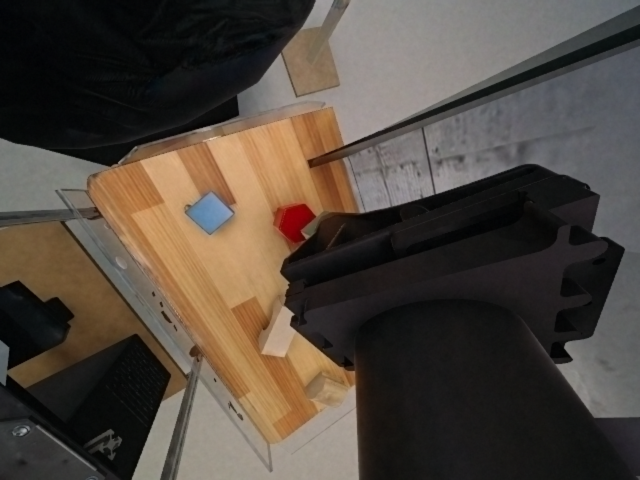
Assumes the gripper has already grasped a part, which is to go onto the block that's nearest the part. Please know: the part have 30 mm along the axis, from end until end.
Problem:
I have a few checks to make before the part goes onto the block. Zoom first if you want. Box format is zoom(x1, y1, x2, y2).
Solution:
zoom(250, 180, 350, 280)
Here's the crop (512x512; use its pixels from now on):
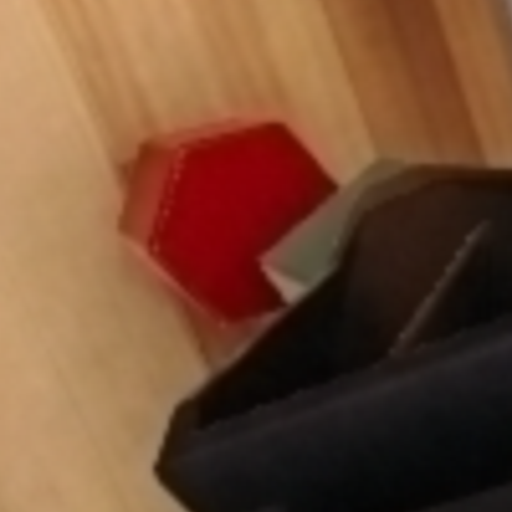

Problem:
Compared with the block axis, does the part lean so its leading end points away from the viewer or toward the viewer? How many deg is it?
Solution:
Unclear from this view: probably between 15° toward and 14° away. A closer look or another angle would help.

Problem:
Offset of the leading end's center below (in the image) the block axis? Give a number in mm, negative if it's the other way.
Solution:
0.7

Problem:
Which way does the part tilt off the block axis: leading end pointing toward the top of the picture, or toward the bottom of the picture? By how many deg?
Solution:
Unclear from this view: somewhere between 25° up and 4° down. A closer look or another angle would help.

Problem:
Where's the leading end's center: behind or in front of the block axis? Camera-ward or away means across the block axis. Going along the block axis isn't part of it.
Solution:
behind

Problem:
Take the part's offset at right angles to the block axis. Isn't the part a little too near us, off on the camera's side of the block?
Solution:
No
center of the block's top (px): [252, 225]
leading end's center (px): [360, 269]
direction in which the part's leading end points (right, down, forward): [-0.51, -0.24, 0.83]

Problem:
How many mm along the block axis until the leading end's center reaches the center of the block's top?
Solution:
Can't tell exactly from this far: roughly 23 to 45 mm. A closer look would help.
